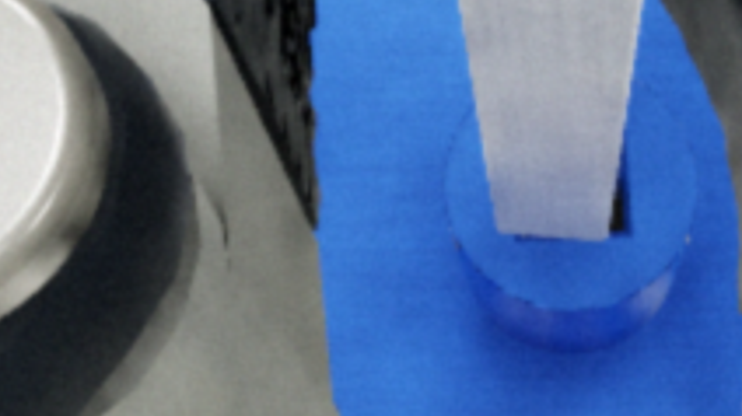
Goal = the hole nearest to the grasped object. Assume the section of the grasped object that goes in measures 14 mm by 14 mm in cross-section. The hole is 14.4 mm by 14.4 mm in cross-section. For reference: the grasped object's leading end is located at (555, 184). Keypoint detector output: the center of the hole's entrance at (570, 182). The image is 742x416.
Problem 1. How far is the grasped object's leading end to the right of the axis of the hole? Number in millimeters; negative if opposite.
-2.1
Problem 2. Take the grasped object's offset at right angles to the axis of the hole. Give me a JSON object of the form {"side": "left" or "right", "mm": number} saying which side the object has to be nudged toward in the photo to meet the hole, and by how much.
{"side": "right", "mm": 2.1}
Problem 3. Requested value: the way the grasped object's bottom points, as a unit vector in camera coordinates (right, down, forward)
[0.03, 0.35, 0.94]
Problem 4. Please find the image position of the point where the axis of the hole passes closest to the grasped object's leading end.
(571, 146)
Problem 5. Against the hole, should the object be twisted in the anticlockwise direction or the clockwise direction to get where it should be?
anticlockwise
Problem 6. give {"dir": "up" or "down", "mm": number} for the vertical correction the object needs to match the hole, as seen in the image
{"dir": "up", "mm": 5.0}
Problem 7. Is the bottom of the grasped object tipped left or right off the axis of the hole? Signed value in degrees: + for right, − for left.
0
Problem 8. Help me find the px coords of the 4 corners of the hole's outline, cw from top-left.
(514, 133), (621, 128), (628, 232), (518, 237)
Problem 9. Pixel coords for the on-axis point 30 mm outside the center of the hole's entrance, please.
(572, 119)
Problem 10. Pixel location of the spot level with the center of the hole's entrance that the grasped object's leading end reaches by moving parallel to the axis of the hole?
(556, 217)
